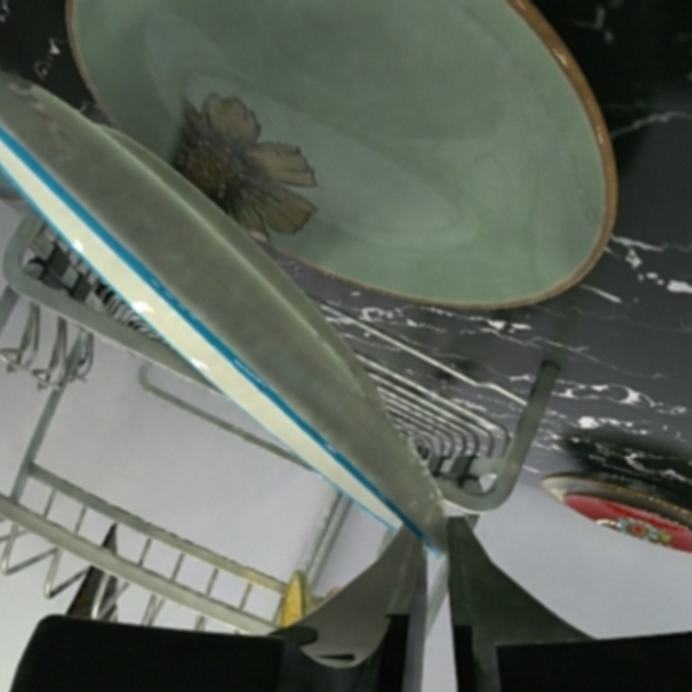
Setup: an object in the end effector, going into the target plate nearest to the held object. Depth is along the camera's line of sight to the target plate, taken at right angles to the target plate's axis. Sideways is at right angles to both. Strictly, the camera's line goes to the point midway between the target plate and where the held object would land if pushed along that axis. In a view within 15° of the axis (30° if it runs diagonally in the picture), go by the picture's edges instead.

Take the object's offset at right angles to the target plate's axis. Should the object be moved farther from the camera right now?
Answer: No
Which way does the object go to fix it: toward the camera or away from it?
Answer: Toward the camera, 8.5 mm.
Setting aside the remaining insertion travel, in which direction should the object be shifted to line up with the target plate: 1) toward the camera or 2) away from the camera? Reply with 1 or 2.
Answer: 1
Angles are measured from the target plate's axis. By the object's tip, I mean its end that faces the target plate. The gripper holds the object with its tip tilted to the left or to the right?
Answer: The tip is tilted to the right.
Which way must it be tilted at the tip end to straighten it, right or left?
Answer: left
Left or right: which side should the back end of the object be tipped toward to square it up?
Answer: Right
